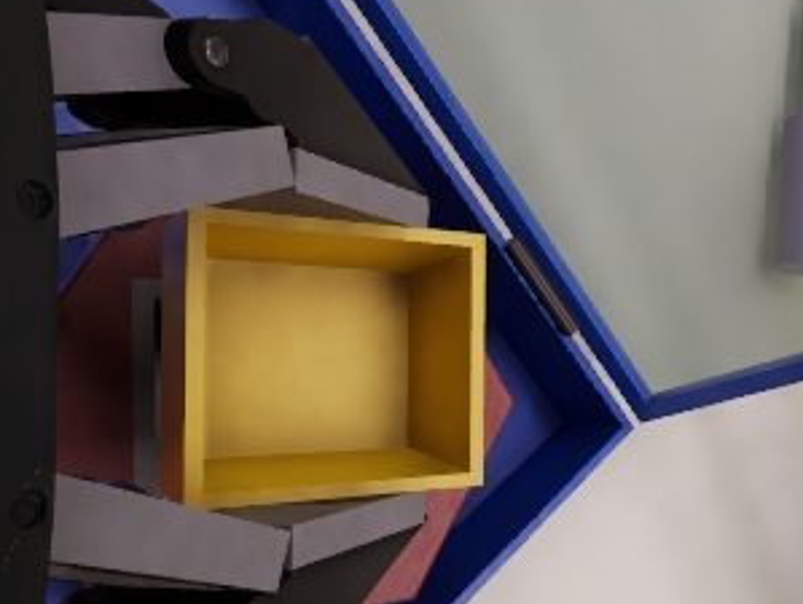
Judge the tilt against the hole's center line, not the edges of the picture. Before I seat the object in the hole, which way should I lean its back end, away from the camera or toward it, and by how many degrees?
Away from the camera, by 4 degrees.
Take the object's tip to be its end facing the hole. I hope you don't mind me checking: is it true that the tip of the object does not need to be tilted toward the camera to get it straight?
No
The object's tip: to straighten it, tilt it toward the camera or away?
Toward, by 4°.
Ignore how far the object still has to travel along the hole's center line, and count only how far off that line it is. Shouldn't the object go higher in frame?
No
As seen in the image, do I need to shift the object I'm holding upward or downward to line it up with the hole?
downward
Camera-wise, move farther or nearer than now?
Farther
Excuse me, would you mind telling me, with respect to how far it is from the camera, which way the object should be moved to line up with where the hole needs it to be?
Farther from the camera
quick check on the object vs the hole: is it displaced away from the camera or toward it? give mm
toward the camera, 5.3 mm
